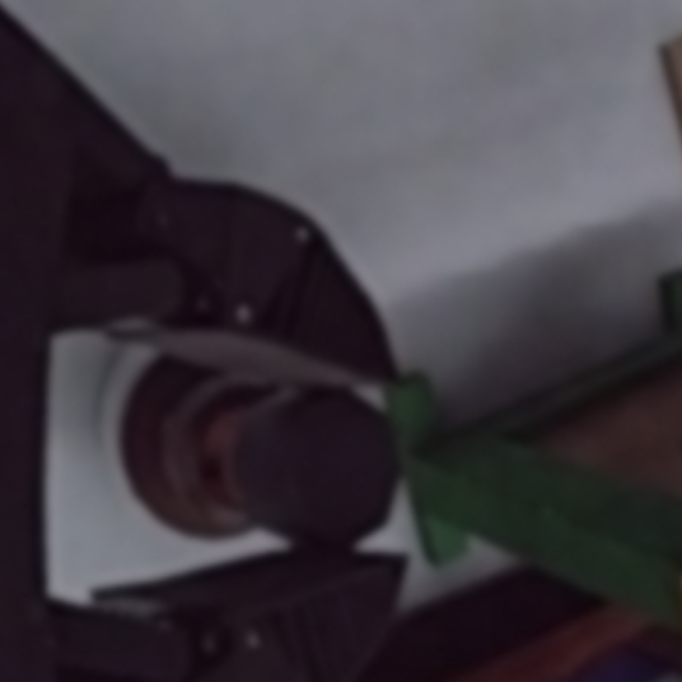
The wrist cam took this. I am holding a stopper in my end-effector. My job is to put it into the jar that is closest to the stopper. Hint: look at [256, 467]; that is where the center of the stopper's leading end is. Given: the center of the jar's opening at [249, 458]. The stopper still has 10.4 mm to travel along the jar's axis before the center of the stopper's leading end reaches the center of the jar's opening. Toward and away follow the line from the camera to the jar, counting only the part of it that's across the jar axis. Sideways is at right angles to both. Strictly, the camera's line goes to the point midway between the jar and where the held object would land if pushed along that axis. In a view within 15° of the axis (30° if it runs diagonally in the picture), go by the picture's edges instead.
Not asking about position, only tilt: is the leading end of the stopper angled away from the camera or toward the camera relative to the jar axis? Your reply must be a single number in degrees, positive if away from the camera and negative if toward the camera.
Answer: -8

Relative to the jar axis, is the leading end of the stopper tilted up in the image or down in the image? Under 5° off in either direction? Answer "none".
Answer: down

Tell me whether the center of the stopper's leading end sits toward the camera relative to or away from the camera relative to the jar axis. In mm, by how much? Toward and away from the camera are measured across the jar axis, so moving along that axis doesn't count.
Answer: toward, 2.2 mm

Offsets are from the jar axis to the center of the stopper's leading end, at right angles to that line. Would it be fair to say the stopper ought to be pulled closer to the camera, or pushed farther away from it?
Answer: pushed
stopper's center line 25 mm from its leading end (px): [334, 468]
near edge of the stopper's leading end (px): [224, 442]
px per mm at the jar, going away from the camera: 4.0
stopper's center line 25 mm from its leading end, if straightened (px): [304, 498]
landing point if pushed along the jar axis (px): [240, 455]
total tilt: 21°
